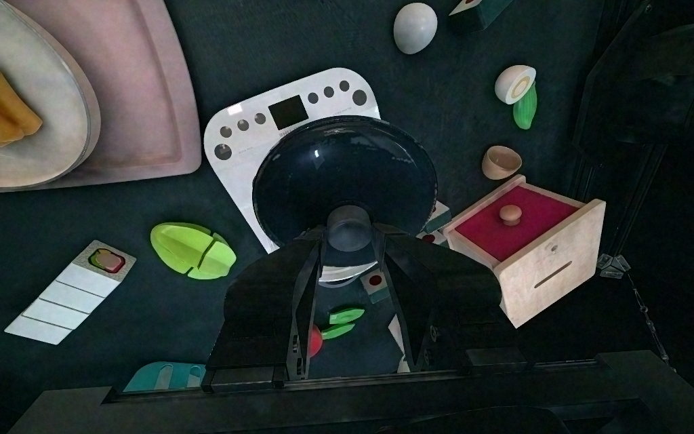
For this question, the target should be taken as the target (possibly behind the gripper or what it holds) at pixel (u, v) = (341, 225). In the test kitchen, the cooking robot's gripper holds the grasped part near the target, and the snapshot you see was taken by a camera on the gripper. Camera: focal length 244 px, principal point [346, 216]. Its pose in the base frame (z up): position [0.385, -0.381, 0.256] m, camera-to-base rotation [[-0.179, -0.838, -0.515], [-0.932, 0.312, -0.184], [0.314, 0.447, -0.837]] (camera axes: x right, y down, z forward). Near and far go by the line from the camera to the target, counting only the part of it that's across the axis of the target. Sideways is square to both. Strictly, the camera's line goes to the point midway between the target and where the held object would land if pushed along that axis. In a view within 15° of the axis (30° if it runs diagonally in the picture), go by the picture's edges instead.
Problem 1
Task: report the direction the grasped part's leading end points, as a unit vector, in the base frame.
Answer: [0.18, -0.27, -0.95]

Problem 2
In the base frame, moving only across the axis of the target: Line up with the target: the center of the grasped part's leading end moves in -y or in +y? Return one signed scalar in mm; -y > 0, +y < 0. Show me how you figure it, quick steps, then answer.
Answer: Move right ≈ -11.2 mm, along [0.32, -0.95, 0.00]
Move away from the camera ≈ 29.3 mm, along [-0.95, -0.32, 0.00]
y: -11.2 × -0.95 + 29.3 × -0.32 = 1.3 mm
=> -1.3

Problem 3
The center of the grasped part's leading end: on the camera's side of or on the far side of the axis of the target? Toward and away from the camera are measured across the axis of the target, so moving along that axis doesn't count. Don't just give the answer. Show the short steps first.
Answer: Leading end at [346, 204], target at [341, 225]
Gap along the axis ≈ 26.3 mm
Pushed straight on, it lands at [335, 190]
Its miss has a component of 32.5 px towards the camera
Scale that way ≈ 1.11 px/mm
Offset = 32.5 / 1.11 = 29.3 mm
=> Camera's side

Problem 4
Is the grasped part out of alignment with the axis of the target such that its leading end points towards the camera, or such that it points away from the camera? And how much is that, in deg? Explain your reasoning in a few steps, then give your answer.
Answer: Leading end at [346, 204]
20 mm back along its center line: [349, 225]
If it were straight, that would be at [357, 218]
The difference has a component of 2.4 px away from the camera
At about 1.39 px/mm, that's 2.4 / 1.39 = 1.7 mm
Its tail end leans asin(1.7 / 20) = 5° that way, so its leading end points towards the camera
=> Towards, 5°

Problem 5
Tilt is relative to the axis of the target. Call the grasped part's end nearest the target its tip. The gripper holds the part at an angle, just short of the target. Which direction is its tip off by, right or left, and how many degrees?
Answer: Right, 18 degrees
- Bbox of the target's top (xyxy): [266, 152, 405, 281]
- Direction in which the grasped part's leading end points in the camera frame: [-0.08, -0.66, 0.75]
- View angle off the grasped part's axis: 39°
